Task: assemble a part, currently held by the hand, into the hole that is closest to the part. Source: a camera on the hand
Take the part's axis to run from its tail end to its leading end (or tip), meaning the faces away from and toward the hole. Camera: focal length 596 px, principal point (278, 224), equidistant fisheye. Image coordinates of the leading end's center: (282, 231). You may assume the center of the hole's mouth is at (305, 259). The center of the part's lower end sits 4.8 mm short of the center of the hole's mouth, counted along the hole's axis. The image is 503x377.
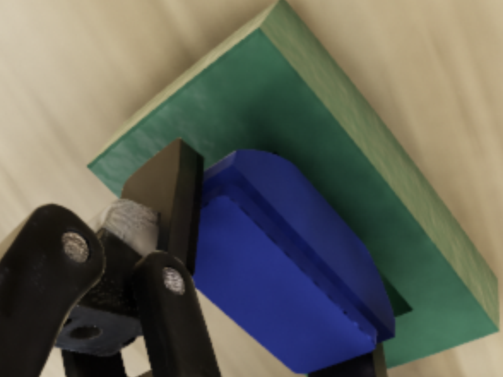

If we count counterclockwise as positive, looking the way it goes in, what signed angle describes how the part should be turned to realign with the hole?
2°

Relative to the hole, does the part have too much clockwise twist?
Yes.

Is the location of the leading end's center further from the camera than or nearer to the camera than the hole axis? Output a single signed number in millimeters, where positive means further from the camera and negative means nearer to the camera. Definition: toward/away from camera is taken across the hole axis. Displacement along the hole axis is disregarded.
-11.6

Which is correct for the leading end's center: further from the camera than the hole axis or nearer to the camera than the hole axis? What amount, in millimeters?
Nearer, 11.6 mm

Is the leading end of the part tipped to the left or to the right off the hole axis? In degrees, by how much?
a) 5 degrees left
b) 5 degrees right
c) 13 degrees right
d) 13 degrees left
a

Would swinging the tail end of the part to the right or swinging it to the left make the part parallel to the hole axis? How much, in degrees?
Left, 5 degrees
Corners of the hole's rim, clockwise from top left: (189, 204), (275, 150), (414, 310), (327, 342)
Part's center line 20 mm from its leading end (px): (270, 286)
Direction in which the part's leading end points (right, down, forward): [0.15, -0.65, 0.74]
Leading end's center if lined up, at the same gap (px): (301, 270)
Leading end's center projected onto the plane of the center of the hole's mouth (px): (286, 220)
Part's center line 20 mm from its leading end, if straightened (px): (263, 284)
